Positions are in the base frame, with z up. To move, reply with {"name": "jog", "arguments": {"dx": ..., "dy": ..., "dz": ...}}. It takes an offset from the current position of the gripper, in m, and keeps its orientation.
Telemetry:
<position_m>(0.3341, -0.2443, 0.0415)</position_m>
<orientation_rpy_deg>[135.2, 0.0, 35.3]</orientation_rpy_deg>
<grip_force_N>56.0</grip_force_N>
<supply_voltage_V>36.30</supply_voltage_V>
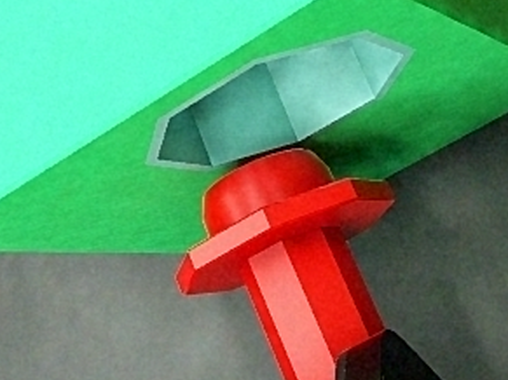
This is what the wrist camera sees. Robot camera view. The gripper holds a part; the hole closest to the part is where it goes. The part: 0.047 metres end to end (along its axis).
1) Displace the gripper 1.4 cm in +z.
{"name": "jog", "arguments": {"dx": 0.0000, "dy": 0.0000, "dz": 0.0140}}
